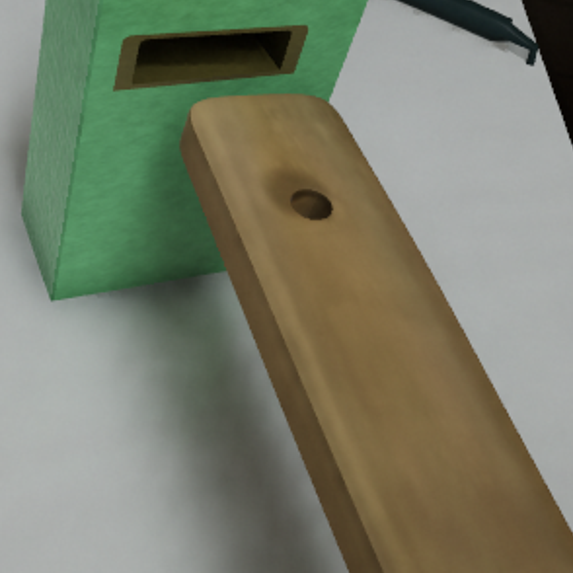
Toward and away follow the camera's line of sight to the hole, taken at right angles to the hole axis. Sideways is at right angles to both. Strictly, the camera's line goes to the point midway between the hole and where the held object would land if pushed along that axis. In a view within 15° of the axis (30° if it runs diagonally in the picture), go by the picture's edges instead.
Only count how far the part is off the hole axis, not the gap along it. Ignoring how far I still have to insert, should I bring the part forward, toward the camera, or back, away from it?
I should bring it forward.
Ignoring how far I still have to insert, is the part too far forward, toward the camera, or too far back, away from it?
It's too far back.
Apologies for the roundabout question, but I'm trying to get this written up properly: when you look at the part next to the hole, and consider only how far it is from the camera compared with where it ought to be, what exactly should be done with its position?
Move it closer to the camera
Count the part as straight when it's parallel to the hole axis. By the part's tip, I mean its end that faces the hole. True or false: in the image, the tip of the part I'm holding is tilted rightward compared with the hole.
True
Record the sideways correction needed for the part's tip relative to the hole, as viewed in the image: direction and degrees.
Left, 6°
